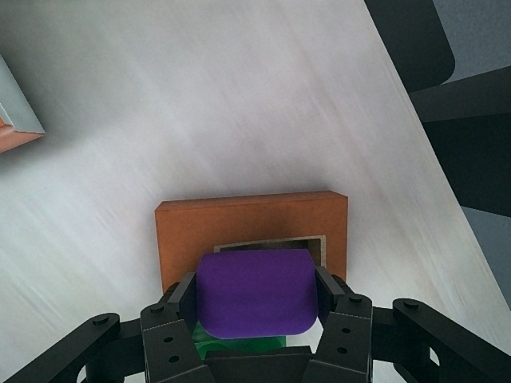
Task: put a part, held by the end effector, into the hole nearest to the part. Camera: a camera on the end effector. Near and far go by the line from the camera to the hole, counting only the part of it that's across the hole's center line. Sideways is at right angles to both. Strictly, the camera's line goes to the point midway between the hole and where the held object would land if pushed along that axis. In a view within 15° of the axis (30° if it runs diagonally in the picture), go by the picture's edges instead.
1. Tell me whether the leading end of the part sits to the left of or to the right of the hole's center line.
left
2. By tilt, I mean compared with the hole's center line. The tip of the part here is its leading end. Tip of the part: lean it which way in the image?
Left
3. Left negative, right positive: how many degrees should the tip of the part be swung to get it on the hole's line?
-9°
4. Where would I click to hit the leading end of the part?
[256, 272]
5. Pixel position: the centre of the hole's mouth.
[272, 267]
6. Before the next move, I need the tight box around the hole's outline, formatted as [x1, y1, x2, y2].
[219, 237, 321, 297]
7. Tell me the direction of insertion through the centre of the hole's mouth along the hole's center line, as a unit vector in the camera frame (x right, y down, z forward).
[-0.16, -0.16, 0.97]
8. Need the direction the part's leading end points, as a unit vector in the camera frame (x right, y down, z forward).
[-0.02, -0.24, 0.97]
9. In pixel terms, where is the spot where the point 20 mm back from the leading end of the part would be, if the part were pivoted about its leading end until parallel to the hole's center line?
[262, 289]
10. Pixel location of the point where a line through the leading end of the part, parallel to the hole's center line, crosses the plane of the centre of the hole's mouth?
[255, 269]
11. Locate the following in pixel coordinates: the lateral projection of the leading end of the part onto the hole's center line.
[274, 270]
